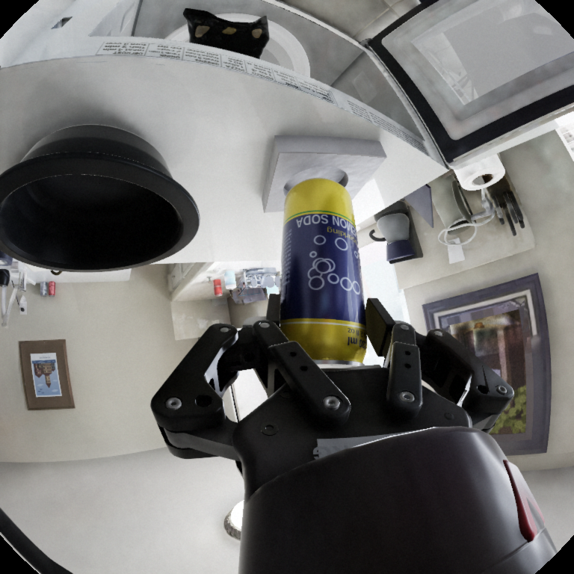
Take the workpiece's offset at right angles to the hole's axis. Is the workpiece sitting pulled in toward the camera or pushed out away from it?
Pulled in toward the camera, 10 mm.
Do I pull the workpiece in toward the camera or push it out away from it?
Push it out away from the camera, 10 mm.
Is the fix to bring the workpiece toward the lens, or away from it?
Away from the lens, 10 mm.
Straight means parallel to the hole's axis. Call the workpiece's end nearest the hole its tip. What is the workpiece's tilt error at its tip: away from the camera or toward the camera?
The tip is off by 18° away from the camera.
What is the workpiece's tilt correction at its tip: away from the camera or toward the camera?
The tip needs 18° toward the camera.
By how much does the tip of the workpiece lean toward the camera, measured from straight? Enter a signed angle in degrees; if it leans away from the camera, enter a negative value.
-18°
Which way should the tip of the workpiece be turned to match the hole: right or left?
Left
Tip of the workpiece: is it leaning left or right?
Right.
